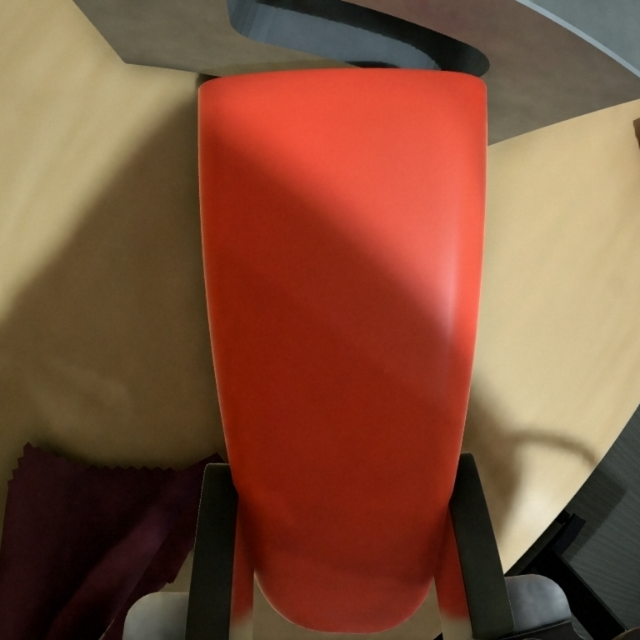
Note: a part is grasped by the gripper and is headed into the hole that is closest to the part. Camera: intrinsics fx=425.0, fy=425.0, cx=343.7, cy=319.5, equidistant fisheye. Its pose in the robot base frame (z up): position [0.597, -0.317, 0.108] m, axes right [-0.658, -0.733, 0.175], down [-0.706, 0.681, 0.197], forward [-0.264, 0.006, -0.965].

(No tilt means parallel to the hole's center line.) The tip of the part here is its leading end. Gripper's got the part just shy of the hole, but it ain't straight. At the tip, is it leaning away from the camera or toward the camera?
Toward
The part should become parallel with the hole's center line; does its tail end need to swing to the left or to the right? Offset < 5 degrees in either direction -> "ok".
left
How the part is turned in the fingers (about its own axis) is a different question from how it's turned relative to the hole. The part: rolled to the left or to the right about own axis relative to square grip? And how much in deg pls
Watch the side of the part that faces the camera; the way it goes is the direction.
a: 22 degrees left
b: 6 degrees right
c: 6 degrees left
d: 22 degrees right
c
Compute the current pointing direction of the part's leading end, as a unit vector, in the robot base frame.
[0.75, -0.65, 0.08]
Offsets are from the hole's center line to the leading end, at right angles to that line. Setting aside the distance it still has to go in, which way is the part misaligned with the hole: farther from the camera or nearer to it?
Nearer
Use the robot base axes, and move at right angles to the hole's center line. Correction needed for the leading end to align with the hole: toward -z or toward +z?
-z
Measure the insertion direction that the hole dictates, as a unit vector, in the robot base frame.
[0.56, -0.83, 0.00]
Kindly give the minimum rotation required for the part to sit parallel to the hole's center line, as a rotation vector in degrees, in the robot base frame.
[4, 3, -15]
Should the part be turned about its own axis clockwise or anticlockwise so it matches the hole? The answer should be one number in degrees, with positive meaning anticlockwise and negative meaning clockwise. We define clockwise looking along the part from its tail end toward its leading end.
-13
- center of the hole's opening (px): [355, 38]
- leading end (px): [341, 86]
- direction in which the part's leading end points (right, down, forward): [0.00, -0.96, -0.28]
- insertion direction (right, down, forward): [0.23, -0.96, -0.15]
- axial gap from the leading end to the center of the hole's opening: 11.1 mm
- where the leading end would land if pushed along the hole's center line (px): [357, 29]
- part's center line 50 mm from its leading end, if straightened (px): [269, 392]
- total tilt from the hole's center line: 15 degrees
